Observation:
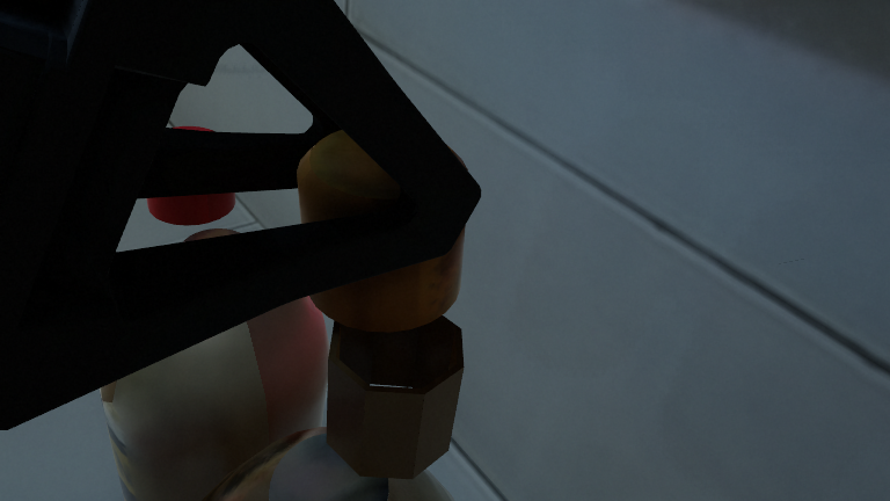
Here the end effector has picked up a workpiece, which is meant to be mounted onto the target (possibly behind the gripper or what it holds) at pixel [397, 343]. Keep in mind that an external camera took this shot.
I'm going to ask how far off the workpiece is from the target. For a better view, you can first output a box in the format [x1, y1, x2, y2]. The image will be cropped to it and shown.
[270, 120, 610, 460]
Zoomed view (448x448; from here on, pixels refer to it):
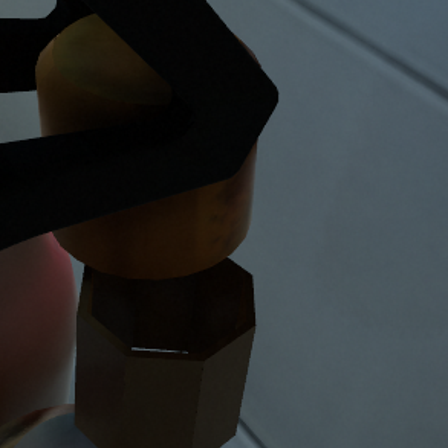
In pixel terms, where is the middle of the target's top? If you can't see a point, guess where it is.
[168, 293]
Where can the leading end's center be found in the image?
[150, 207]
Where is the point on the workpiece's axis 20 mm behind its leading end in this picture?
[153, 105]
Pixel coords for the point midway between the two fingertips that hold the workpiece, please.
[189, 84]
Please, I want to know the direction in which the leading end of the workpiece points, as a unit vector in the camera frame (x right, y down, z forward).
[-0.07, 0.80, 0.60]
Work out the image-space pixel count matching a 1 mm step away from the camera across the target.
4.6
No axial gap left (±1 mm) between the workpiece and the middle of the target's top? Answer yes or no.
No
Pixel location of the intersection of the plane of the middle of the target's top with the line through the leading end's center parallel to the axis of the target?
[149, 226]
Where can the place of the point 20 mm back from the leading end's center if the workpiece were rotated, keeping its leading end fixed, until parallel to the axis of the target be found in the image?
[159, 104]
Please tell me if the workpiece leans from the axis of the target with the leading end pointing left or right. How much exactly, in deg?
Right, 2°
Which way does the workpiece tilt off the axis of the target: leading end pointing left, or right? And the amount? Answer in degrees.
Right, 2°
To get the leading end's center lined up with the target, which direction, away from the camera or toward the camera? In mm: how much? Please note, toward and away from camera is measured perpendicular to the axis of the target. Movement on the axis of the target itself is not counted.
Toward, 15.5 mm
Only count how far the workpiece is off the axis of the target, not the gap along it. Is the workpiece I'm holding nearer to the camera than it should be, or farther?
It's farther than it should be.
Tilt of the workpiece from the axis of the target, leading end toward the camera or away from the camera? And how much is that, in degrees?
Away, 1°
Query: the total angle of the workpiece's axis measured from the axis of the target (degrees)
3°
